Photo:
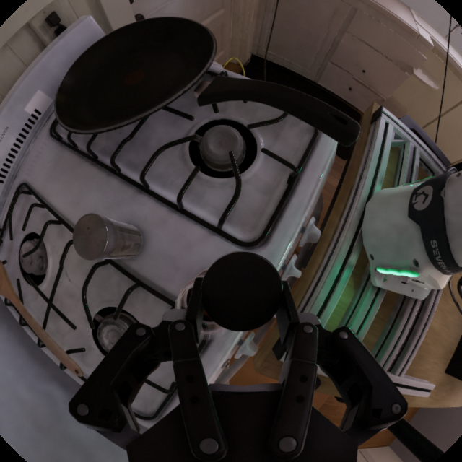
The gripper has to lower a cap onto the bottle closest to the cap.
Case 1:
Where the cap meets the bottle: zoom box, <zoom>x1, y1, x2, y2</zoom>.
<zoom>140, 220, 330, 410</zoom>
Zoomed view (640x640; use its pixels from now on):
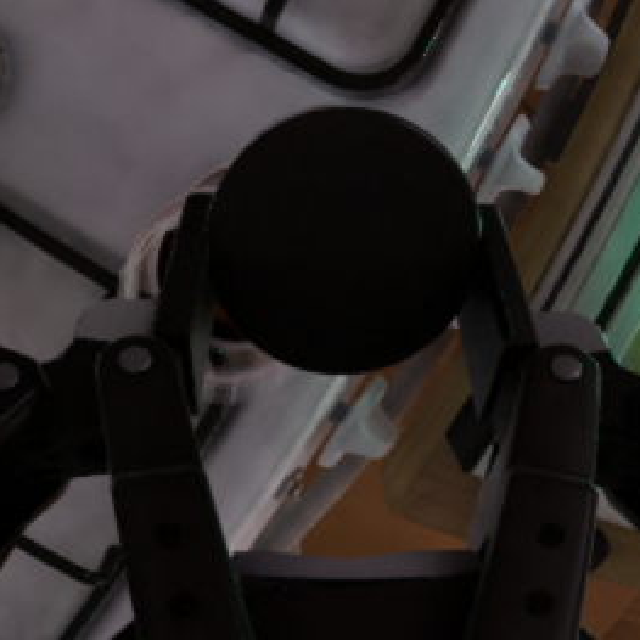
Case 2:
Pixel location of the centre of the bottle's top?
x=216, y=312
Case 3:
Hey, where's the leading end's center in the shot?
x=337, y=228
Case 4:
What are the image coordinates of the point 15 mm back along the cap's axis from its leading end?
x=344, y=243
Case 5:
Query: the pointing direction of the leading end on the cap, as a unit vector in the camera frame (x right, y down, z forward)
[-0.04, 0.08, 1.00]
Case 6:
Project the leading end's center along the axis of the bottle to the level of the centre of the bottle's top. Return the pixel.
x=335, y=223
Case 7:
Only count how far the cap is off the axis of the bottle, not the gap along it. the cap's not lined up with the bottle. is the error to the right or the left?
to the right
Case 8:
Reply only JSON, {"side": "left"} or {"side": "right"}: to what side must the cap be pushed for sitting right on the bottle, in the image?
{"side": "left"}
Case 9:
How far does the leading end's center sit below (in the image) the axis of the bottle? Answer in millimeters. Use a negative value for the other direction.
-19
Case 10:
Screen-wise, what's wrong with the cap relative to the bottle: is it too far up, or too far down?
It's too far up on the screen.
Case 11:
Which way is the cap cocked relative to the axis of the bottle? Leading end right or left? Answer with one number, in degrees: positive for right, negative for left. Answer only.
-0.9
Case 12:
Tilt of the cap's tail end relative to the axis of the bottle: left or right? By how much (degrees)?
Right, 0.9°
